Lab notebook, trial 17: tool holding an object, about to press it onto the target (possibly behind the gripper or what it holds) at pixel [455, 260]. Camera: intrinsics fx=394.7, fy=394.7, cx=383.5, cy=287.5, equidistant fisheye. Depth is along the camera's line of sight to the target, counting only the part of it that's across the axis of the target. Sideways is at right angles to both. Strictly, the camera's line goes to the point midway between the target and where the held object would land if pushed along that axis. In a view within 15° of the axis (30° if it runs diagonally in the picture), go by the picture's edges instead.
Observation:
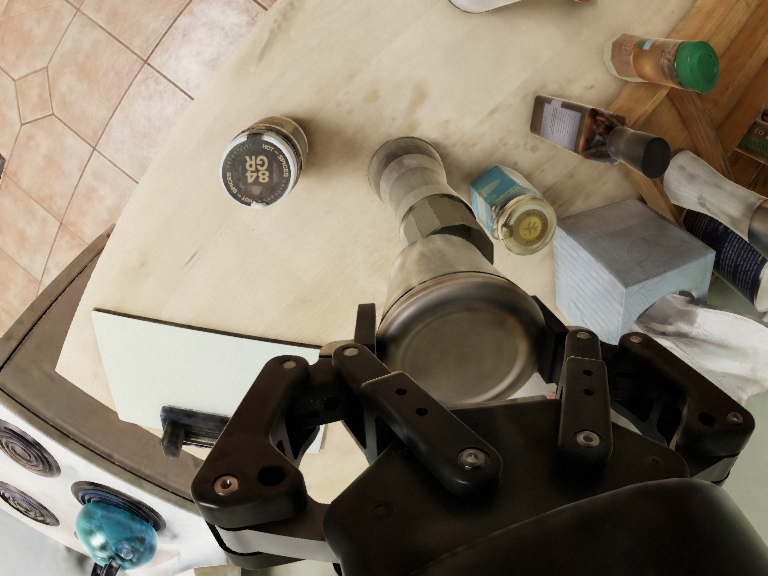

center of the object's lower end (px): [438, 279]
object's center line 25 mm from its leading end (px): [447, 307]
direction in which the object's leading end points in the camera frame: [-0.04, -0.49, 0.87]
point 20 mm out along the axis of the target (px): [465, 280]
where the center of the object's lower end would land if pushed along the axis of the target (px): [433, 269]
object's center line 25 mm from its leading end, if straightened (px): [450, 309]
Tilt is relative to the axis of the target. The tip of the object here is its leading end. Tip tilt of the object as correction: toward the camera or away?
As correction, the tip should be tilted 4° toward the camera.
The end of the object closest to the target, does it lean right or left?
It leans right.
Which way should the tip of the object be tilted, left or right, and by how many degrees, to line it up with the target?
Left, 2 degrees
